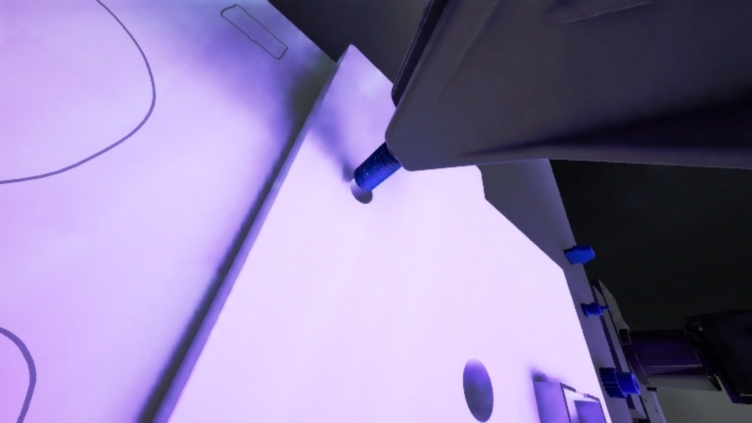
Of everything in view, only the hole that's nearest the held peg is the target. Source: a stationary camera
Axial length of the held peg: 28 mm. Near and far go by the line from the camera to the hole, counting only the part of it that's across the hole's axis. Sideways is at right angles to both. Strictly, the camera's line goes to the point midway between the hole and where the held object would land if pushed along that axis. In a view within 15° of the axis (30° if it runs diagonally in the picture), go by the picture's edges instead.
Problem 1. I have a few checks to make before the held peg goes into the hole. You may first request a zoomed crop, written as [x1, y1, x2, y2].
[340, 130, 440, 230]
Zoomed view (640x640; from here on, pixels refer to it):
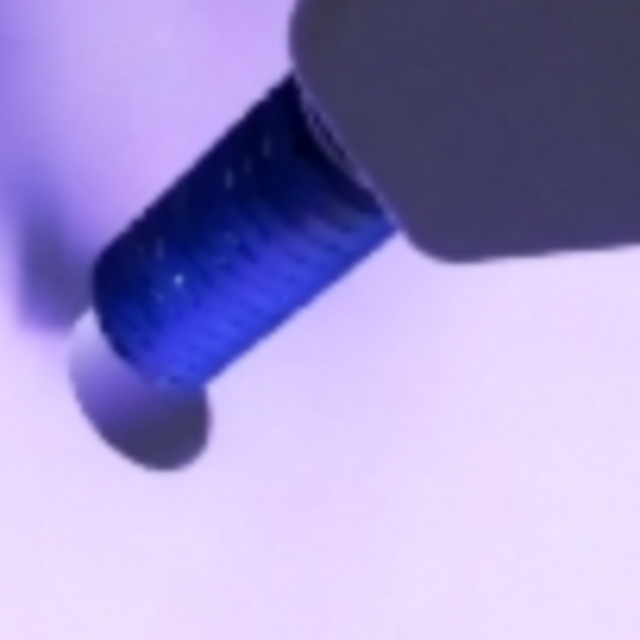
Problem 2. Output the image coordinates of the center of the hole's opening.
(142, 386)
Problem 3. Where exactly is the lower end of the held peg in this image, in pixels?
(155, 317)
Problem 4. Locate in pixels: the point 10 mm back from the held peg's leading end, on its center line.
(287, 202)
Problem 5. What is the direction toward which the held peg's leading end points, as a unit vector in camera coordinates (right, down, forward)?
[-0.59, 0.40, 0.69]
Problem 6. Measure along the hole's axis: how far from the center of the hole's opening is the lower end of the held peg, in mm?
5.2 mm
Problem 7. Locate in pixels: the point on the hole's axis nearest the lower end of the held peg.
(208, 339)
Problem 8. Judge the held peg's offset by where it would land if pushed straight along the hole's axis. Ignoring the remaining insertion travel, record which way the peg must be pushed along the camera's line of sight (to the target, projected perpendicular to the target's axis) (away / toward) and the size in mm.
Away, 2.3 mm
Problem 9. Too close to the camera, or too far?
Too close.
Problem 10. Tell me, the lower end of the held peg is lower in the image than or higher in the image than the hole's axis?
higher
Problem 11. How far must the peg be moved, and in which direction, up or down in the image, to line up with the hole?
2.3 mm down
